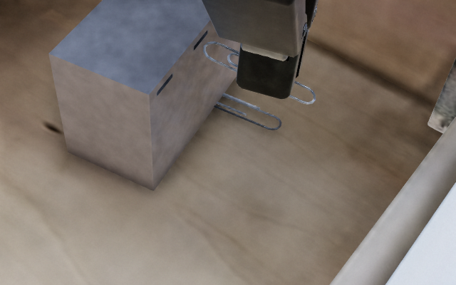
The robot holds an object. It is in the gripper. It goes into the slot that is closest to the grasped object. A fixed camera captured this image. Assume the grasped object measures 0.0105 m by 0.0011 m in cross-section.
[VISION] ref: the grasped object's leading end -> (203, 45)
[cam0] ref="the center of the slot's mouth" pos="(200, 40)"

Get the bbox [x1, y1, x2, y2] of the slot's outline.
[193, 30, 207, 50]
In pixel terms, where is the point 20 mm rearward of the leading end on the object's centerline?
(249, 67)
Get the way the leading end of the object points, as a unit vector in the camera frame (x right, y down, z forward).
[-0.91, -0.42, -0.03]
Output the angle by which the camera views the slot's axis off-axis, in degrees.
70
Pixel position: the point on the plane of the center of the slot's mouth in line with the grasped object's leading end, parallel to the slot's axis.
(200, 44)
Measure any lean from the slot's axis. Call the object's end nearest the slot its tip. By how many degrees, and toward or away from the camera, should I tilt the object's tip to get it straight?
16 degrees, away from the camera.
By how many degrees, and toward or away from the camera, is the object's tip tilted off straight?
16 degrees, toward the camera.
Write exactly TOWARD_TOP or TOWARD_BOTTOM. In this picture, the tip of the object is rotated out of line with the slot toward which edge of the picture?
TOWARD_TOP
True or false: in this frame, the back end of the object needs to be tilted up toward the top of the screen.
True
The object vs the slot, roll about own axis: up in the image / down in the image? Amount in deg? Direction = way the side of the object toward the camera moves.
1° up
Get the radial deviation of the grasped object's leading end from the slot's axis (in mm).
2.2
